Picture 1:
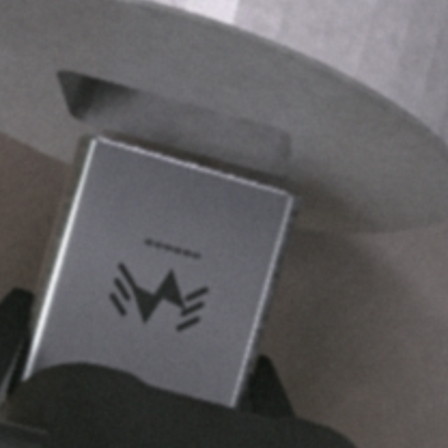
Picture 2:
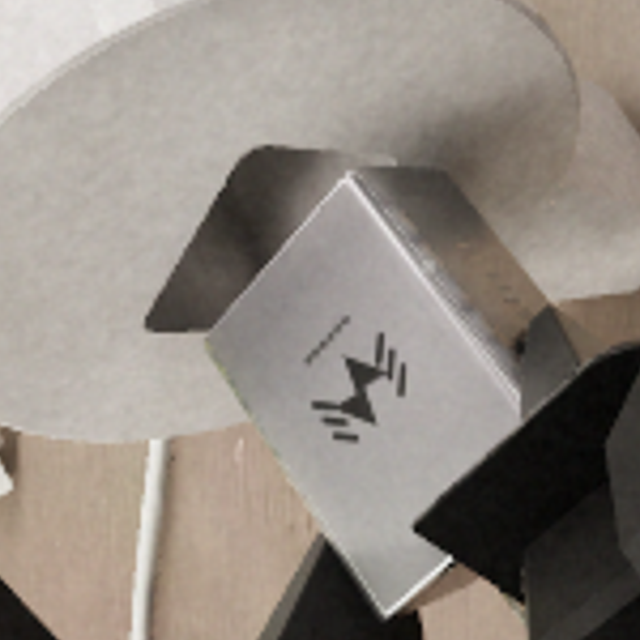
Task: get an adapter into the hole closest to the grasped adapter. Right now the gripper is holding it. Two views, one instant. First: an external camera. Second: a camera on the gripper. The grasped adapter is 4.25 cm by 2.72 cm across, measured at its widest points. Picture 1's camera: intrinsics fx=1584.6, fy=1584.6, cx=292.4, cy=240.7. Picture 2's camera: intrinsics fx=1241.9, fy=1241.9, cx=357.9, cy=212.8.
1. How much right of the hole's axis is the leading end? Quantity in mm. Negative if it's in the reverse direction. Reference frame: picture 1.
4.6
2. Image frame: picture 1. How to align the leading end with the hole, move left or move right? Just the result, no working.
Left
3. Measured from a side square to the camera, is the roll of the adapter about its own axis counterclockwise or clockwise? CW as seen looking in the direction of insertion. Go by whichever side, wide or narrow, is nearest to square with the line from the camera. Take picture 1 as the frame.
Clockwise
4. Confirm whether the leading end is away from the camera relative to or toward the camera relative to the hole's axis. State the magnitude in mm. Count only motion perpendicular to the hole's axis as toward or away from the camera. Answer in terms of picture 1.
Away, 6.1 mm
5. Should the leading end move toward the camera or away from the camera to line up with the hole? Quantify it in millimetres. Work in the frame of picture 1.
Toward, 6.1 mm
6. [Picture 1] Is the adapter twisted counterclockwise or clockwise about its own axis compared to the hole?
Clockwise
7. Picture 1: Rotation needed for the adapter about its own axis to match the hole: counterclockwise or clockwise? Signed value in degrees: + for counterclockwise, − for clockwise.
12
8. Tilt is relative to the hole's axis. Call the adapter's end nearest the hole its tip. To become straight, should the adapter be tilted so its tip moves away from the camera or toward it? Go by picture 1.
It should be tilted so its tip moves away from the camera.
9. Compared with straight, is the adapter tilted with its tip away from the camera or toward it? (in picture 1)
It's tilted with its tip toward the camera.
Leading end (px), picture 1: (189, 164)
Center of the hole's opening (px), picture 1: (176, 125)
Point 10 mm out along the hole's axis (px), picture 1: (160, 174)
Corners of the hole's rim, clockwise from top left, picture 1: (54, 66), (292, 131), (288, 178), (71, 119)
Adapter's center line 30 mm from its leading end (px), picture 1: (145, 316)
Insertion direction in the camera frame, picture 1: [0.27, -0.93, 0.25]
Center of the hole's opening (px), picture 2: (267, 247)
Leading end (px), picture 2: (323, 255)
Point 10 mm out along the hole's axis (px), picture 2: (289, 295)
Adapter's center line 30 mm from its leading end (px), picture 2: (430, 405)
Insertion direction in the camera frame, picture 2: [-0.37, -0.74, 0.56]
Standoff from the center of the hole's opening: 4.9 mm
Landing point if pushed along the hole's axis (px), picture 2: (312, 232)
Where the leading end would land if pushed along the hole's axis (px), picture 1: (196, 141)
